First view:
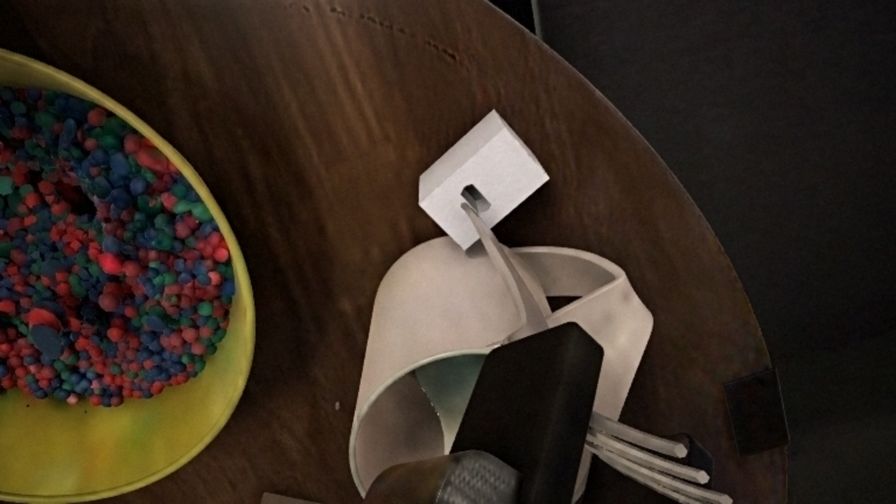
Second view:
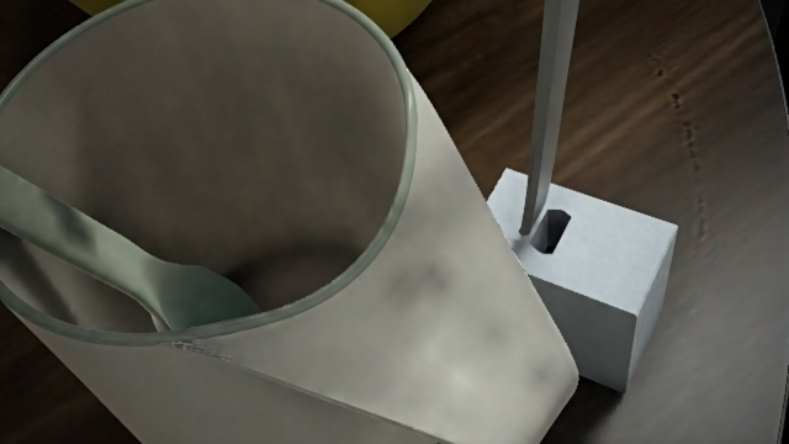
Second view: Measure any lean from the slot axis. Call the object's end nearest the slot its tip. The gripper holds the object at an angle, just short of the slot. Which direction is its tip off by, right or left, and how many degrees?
Left, 5 degrees
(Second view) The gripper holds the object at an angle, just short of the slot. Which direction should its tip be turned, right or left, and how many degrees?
Right, 5 degrees
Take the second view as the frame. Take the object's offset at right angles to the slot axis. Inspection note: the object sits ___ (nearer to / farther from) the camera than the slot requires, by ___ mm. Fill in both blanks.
Farther from, 0.6 mm
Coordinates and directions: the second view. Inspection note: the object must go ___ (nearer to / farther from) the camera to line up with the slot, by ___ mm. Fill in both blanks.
Nearer to, 0.6 mm
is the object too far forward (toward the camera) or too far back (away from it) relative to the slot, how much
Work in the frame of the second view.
too far back, 0.6 mm
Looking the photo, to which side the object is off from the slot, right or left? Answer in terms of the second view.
Left
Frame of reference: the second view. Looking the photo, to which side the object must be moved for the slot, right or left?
Right
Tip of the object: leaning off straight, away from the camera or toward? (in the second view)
Away
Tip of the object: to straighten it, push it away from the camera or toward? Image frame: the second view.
Toward
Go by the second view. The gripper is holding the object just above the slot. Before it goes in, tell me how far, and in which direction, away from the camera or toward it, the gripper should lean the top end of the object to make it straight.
4 degrees, away from the camera
